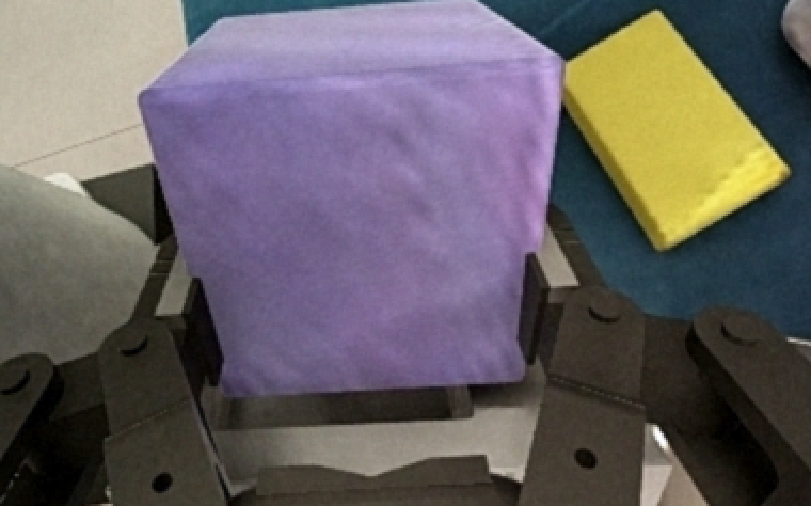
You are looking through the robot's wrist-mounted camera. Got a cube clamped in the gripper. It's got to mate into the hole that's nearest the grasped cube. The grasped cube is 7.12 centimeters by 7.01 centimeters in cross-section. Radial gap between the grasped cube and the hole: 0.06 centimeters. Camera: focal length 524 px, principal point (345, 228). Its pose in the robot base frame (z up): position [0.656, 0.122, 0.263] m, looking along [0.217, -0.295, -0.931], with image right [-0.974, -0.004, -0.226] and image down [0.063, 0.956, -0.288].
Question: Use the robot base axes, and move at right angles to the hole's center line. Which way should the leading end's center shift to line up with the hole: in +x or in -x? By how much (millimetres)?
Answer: +x, 10.8 mm

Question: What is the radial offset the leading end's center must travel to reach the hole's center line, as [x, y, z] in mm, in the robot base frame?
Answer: [10.8, -2.2, -0.4]

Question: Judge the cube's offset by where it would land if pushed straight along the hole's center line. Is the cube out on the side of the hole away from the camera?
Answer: No

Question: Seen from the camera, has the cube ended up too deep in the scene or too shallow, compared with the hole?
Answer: Too shallow

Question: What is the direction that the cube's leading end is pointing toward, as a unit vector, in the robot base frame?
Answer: [0.09, 0.66, -0.74]

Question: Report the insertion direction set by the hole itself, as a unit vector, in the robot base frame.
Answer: [0.11, 0.68, -0.72]

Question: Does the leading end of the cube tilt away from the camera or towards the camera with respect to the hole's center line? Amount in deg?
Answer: away, 1°

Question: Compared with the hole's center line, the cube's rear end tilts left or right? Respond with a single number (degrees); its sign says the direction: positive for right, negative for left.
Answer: -2

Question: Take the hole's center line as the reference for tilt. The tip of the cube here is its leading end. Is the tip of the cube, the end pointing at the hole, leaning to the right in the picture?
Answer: Yes

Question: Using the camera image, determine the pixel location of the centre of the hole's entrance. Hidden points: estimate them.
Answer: (332, 328)

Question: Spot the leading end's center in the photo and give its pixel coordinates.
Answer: (365, 296)

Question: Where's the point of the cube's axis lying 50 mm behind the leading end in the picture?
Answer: (353, 131)

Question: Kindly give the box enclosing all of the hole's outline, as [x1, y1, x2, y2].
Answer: [188, 258, 476, 432]

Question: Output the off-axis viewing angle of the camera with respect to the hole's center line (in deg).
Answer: 49°

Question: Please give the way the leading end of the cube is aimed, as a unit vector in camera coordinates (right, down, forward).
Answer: [0.08, 0.85, 0.52]

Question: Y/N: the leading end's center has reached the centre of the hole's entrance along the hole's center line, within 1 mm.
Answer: no

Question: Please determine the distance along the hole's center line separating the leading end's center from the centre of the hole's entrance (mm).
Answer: 14.6 mm

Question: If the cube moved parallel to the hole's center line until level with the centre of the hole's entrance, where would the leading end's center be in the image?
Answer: (367, 335)

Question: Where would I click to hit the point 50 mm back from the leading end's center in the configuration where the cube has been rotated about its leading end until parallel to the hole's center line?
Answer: (358, 129)
